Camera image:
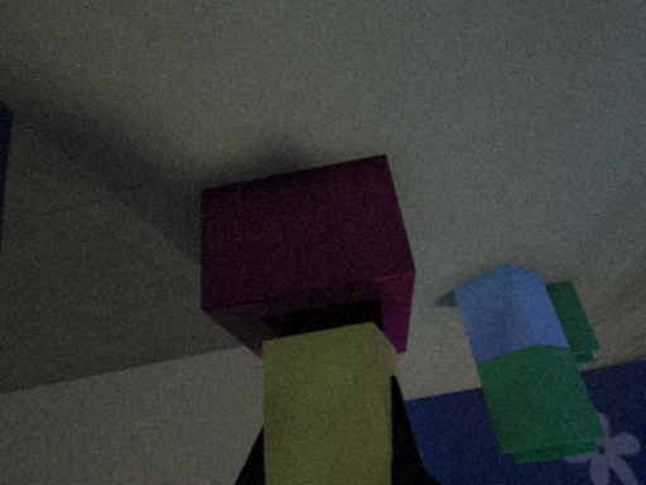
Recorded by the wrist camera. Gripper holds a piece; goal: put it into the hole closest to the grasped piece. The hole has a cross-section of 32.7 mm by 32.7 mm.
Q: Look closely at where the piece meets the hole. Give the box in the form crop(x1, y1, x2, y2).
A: crop(170, 155, 500, 485)
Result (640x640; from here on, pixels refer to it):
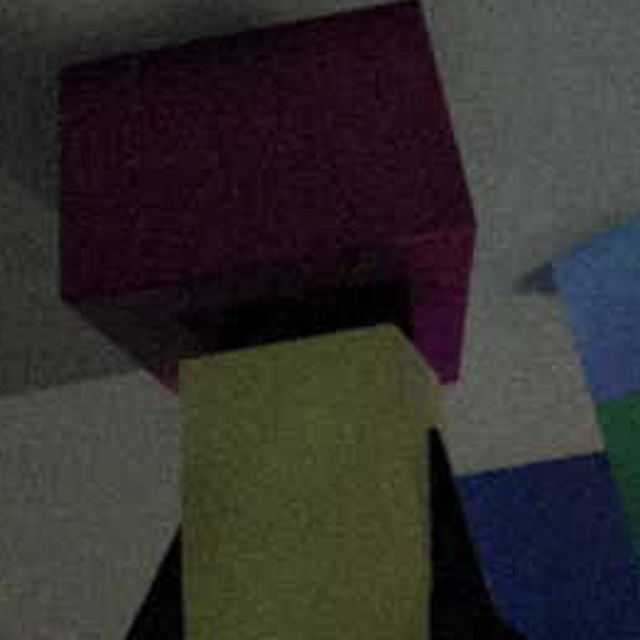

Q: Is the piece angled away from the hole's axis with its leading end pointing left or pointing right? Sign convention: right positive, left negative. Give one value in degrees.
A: +3

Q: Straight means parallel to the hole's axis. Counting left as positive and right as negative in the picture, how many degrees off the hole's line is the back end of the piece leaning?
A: 3°

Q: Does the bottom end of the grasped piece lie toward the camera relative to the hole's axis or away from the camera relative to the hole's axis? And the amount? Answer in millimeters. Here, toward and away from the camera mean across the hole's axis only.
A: away, 2.4 mm

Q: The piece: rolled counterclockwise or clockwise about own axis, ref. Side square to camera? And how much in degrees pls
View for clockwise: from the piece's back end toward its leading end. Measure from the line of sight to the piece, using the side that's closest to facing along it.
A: counterclockwise, 16°

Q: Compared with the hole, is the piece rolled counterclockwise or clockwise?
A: counterclockwise
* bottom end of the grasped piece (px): (317, 367)
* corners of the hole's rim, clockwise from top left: (175, 315), (410, 273), (414, 340), (225, 372)
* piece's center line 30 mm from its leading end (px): (337, 585)
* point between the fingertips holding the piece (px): (331, 451)
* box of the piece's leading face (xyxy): [178, 321, 438, 403]
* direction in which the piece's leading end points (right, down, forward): [-0.08, -0.88, 0.48]
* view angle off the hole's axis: 73°
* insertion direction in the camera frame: [-0.13, -0.87, 0.47]
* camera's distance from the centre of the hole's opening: 13.2 cm
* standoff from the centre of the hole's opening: 5.5 mm
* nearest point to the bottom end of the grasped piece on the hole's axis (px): (312, 364)
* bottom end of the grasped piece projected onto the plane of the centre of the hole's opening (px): (312, 333)
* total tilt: 3°
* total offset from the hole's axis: 2.5 mm
